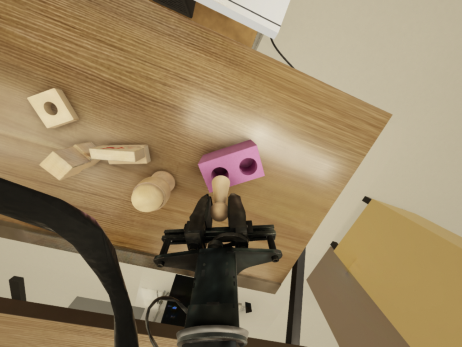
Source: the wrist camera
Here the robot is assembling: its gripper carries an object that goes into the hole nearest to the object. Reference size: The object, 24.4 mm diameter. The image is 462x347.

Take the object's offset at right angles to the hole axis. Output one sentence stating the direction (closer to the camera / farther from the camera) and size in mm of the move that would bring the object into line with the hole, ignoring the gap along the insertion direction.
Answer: Move it 4 mm closer to the camera.
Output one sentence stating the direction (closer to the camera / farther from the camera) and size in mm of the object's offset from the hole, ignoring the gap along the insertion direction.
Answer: The object is 4 mm farther from the camera.
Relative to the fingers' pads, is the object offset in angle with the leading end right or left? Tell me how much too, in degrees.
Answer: 0°
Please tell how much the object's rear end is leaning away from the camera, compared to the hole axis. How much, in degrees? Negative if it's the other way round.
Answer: +14
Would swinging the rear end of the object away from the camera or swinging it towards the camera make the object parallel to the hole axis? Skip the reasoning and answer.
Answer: towards
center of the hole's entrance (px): (219,175)
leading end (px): (220,182)
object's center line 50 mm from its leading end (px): (219,211)
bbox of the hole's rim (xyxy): [211, 167, 228, 183]
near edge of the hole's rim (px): (220,167)
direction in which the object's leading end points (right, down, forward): [-0.03, -0.56, 0.83]
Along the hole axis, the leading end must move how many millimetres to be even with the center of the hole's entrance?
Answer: Hard to tell at this size: roughly 10 to 33 mm. A closer look would settle it.
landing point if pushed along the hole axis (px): (221,178)
